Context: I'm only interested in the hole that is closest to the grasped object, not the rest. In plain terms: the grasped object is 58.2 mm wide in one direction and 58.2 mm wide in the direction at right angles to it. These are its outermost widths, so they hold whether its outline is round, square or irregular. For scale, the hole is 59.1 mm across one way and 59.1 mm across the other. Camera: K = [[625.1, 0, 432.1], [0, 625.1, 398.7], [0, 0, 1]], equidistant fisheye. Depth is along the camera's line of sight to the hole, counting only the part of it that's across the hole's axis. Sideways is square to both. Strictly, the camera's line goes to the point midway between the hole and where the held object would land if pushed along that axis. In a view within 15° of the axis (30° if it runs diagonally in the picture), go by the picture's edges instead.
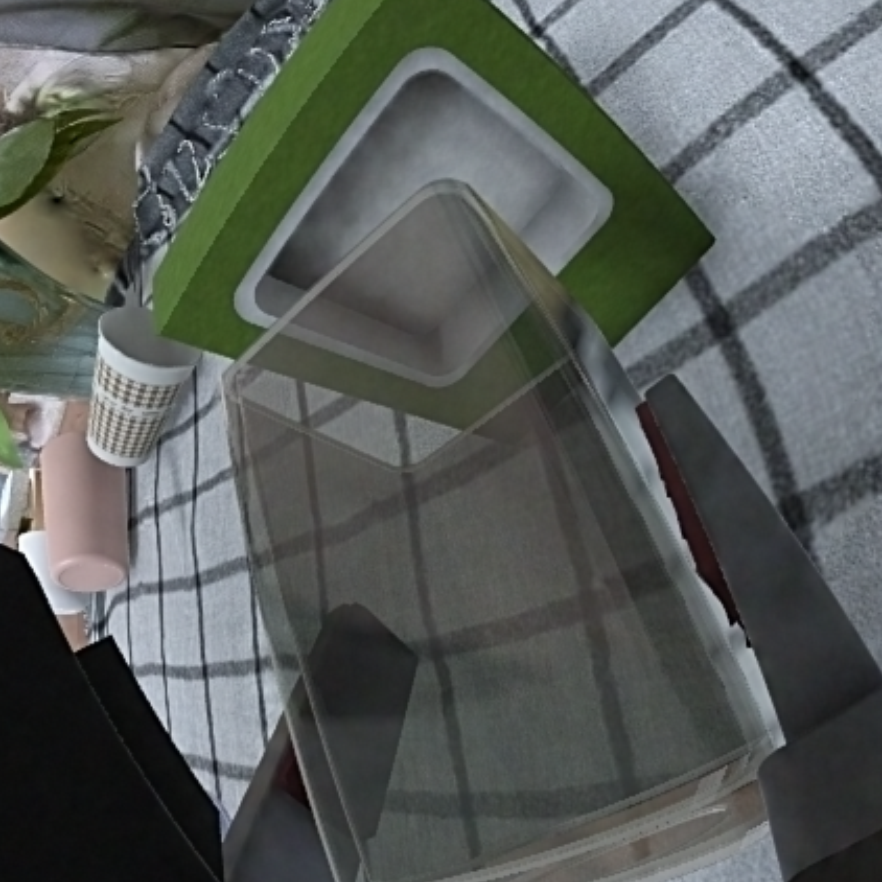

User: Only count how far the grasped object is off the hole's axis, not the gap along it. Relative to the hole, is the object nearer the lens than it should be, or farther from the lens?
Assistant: Farther
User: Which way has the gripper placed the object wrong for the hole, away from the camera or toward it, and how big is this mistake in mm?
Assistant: Away from the camera, 4.5 mm.
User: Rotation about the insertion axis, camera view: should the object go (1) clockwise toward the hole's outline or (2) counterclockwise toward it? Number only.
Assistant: 2
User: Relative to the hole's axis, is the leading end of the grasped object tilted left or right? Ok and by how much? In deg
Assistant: Right, 4°
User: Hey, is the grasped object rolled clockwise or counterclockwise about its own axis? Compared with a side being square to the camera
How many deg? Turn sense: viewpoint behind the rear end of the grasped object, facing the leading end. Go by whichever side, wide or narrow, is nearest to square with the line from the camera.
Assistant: Counterclockwise, 24°
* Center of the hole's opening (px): [438, 247]
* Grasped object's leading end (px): [421, 355]
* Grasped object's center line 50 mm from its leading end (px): [517, 589]
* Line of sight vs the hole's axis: 40°
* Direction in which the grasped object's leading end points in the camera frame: [-0.30, -0.73, 0.61]
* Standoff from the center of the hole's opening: 19.7 mm
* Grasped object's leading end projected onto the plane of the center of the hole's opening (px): [389, 295]
